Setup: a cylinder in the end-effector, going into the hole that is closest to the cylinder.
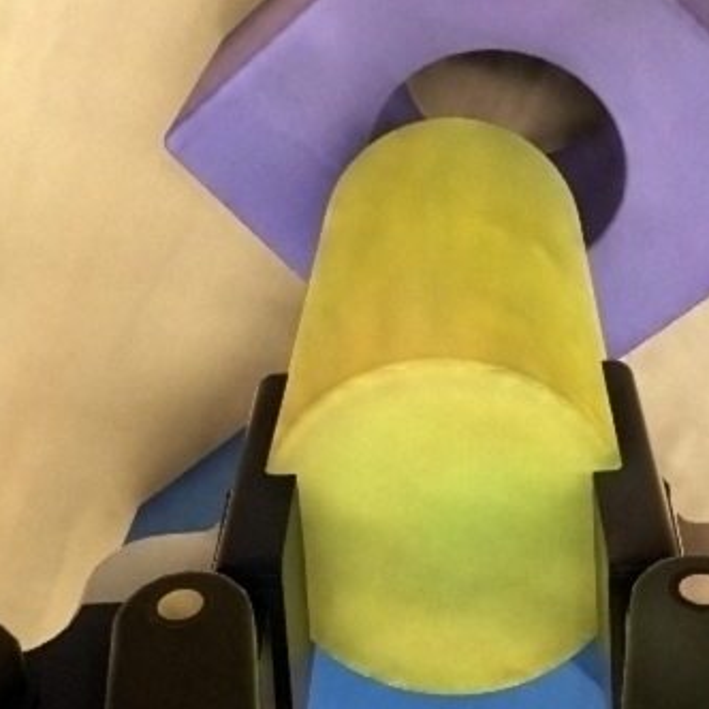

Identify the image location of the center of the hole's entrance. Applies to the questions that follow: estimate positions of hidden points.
(495, 167)
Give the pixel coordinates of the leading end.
(451, 237)
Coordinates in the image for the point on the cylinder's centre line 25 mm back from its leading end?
(449, 312)
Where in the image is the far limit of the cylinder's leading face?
(431, 351)
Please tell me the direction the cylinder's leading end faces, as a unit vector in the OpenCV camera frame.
[0.07, -0.24, 0.97]
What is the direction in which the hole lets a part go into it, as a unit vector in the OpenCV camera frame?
[0.17, -0.37, 0.91]
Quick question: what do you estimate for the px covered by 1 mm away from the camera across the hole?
5.8
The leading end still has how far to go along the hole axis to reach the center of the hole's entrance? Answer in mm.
7.1 mm
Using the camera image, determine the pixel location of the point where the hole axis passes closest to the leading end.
(491, 190)
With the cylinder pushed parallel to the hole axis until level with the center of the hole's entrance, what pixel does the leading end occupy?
(456, 212)
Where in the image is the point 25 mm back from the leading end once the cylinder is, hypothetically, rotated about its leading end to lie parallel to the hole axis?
(430, 335)
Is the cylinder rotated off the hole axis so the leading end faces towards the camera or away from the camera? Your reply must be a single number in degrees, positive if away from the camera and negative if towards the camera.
8.9
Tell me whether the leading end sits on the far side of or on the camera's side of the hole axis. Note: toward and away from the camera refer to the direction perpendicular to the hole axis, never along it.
Far side
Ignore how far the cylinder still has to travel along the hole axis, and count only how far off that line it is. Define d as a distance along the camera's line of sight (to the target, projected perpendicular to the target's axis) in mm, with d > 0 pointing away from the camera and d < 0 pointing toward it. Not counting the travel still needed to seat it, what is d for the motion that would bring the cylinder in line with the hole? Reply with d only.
-9.2
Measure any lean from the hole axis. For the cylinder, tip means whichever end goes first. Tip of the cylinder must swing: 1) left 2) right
2
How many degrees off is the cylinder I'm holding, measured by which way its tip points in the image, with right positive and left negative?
-4.4°
